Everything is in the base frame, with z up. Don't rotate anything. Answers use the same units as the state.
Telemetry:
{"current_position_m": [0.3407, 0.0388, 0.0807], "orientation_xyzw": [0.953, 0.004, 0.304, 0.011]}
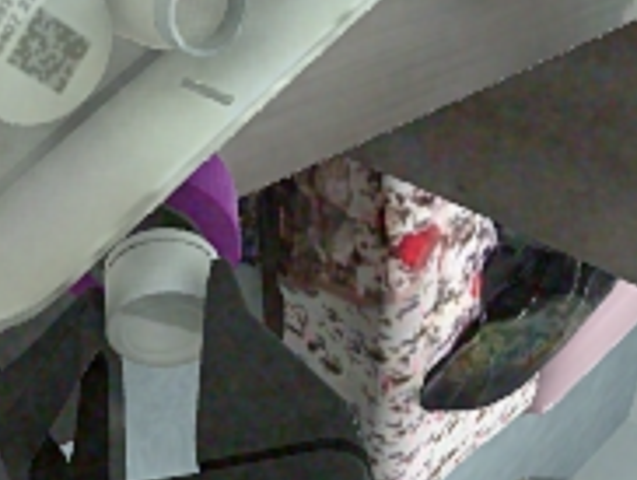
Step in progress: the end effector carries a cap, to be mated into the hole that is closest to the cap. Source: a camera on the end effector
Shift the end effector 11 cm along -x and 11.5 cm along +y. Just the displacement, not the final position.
[-0.1100, 0.1150, 0.0000]
